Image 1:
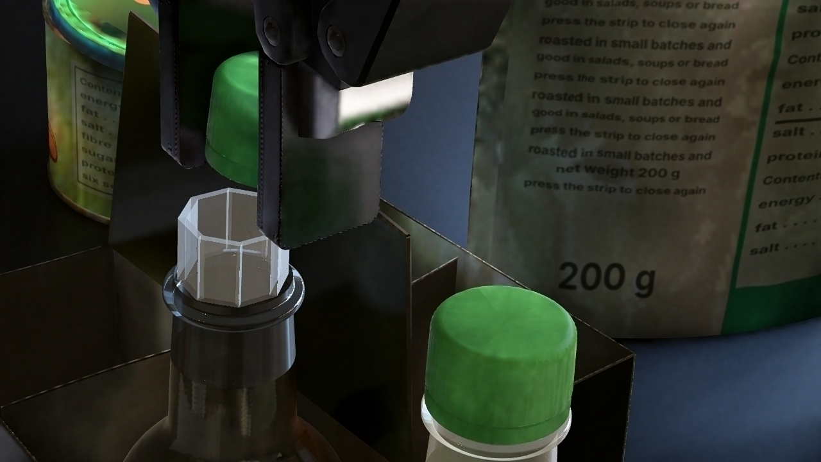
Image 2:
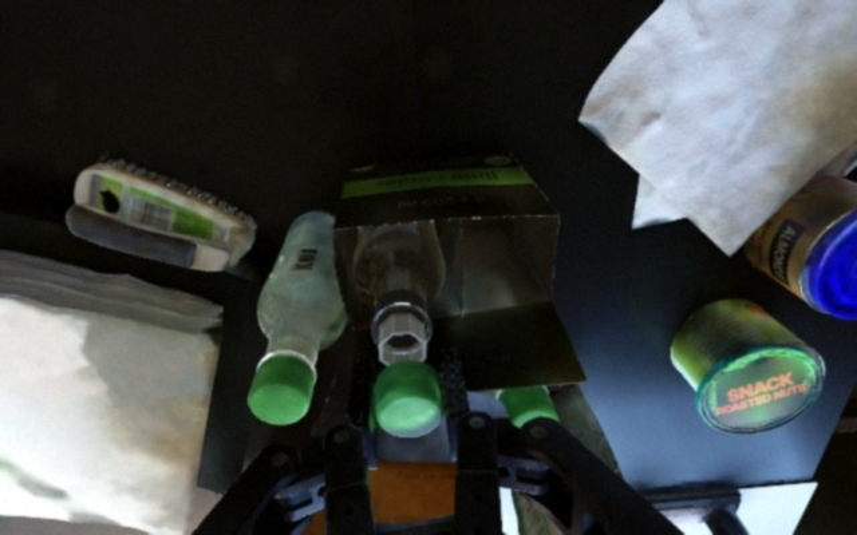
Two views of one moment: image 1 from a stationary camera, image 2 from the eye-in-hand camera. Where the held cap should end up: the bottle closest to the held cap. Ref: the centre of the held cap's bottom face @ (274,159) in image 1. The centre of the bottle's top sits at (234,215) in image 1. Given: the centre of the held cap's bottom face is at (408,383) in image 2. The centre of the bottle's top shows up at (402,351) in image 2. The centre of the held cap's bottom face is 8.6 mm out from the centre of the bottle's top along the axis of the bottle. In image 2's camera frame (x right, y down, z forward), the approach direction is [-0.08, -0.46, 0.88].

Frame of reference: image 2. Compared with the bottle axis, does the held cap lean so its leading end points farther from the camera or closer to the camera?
closer
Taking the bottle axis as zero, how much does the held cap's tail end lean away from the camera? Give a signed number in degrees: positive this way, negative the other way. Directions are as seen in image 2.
6
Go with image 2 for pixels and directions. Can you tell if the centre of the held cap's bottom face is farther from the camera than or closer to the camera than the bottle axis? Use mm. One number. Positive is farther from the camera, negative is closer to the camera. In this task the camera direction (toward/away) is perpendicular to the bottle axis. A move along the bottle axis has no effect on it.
9.2
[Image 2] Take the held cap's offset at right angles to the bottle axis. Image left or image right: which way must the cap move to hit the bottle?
Image left
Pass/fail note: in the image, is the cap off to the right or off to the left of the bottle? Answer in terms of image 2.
Off to the right
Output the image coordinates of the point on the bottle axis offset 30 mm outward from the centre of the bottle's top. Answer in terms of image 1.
(237,70)
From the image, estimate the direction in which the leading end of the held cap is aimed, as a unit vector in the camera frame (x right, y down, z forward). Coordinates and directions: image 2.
[-0.08, -0.55, 0.83]
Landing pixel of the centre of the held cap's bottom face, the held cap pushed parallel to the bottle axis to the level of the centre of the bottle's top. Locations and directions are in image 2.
(407,369)
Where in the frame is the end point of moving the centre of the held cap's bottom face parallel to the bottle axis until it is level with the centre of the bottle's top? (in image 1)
(273,200)
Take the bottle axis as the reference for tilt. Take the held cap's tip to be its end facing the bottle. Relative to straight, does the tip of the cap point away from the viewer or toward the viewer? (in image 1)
toward
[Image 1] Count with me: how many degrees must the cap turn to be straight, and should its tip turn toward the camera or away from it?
3 degrees, away from the camera.
